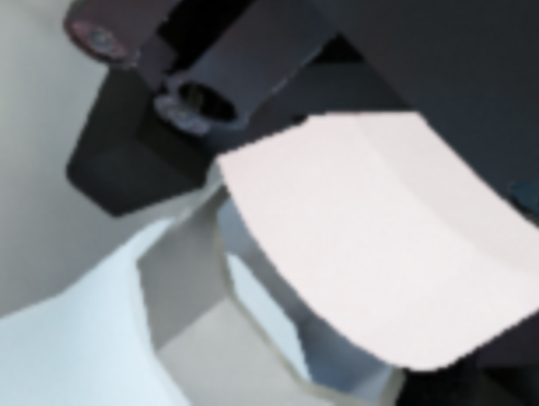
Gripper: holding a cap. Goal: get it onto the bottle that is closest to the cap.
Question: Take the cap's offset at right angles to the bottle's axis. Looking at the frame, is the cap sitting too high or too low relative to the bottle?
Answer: Too high
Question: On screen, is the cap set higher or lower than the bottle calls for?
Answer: higher
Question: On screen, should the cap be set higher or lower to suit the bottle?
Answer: lower
